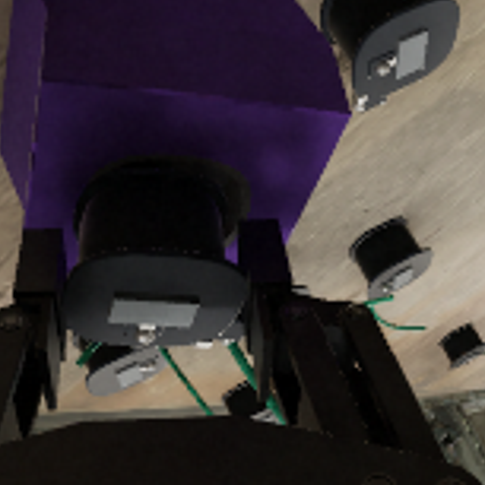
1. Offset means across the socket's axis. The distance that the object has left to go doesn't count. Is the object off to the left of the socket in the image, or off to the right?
It's off to the left.

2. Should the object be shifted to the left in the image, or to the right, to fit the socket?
It should be shifted to the right.

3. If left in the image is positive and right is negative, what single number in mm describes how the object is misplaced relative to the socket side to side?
+3.2 mm

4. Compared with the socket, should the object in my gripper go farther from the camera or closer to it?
It should go farther from the camera.

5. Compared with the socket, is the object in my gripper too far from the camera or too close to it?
It's too close to the camera.

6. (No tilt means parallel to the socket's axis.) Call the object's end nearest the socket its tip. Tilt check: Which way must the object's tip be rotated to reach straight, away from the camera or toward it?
The tip must be rotated 3° away from the camera.
